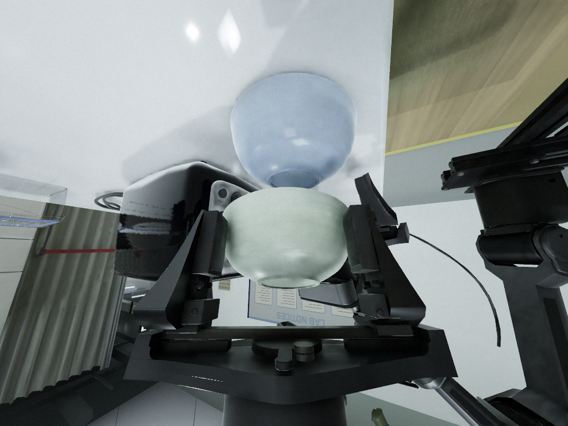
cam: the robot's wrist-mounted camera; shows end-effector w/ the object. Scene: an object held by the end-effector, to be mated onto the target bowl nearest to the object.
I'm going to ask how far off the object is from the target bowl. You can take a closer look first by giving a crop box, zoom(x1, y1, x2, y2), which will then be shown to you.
zoom(180, 140, 380, 340)
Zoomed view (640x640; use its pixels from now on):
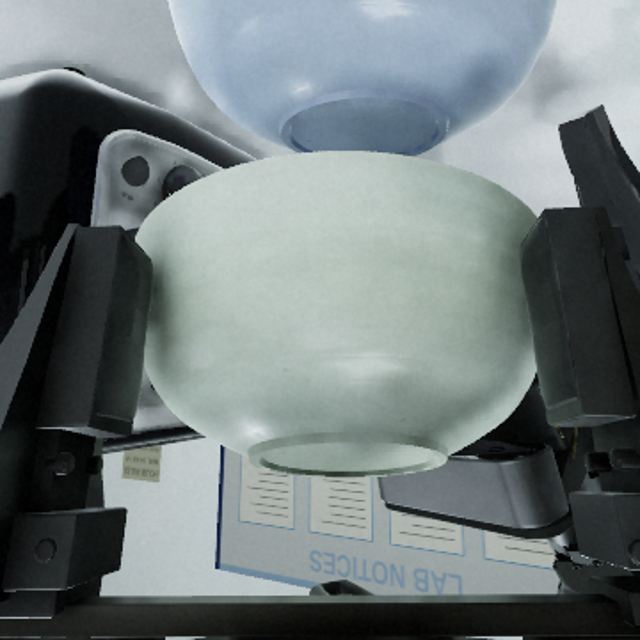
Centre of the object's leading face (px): (341, 280)
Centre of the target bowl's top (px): (363, 136)
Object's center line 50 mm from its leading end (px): (344, 437)
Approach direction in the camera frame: [0.00, -0.97, 0.23]
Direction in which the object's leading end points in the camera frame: [-0.01, -0.84, 0.54]
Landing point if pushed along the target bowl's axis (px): (340, 152)
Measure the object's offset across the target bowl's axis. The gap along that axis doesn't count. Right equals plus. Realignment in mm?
8 mm
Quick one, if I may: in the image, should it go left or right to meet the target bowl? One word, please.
right
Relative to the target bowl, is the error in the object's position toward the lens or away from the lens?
Away from the lens
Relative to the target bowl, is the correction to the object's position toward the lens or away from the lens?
Toward the lens
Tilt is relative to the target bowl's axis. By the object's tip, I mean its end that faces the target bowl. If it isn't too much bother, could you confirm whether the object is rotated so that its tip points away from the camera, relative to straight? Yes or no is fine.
Yes
